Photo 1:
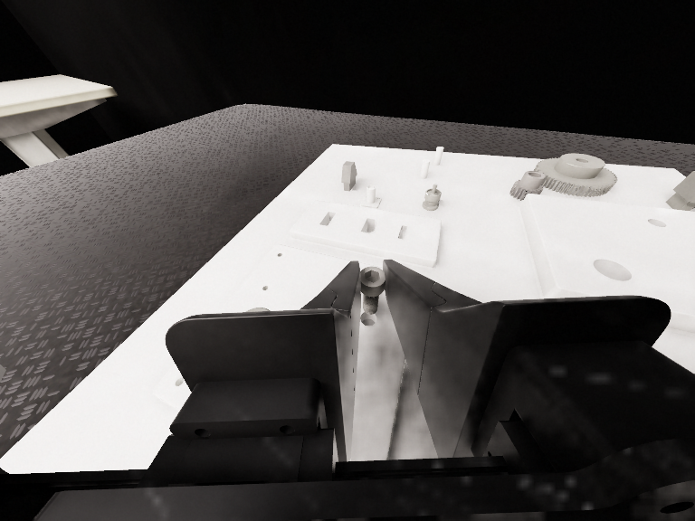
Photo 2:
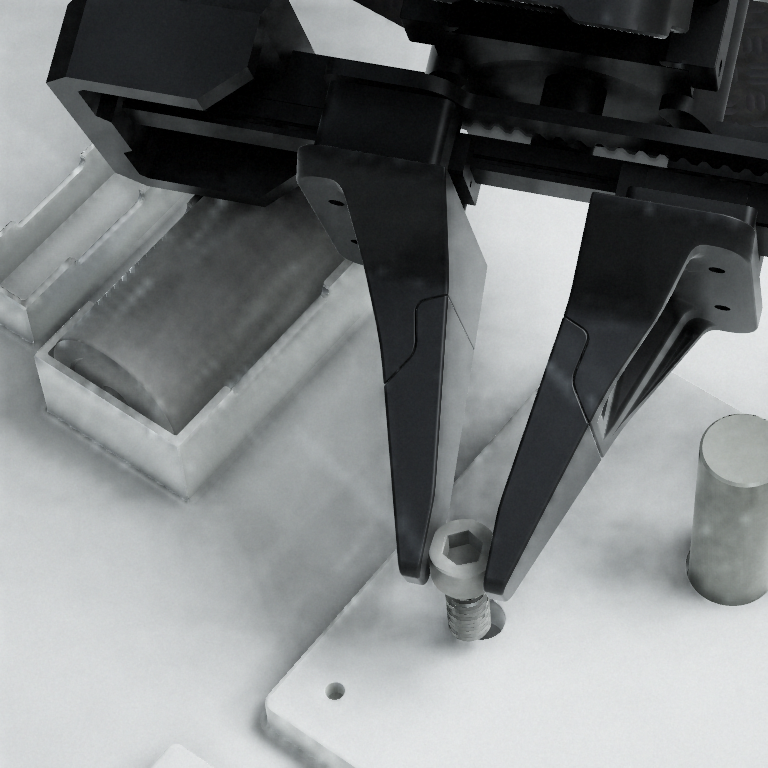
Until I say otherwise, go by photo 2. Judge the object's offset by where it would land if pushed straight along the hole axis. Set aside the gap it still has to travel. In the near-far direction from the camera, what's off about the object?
It's too near the camera.
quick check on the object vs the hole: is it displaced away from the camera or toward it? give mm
toward the camera, 3.5 mm
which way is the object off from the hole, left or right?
left
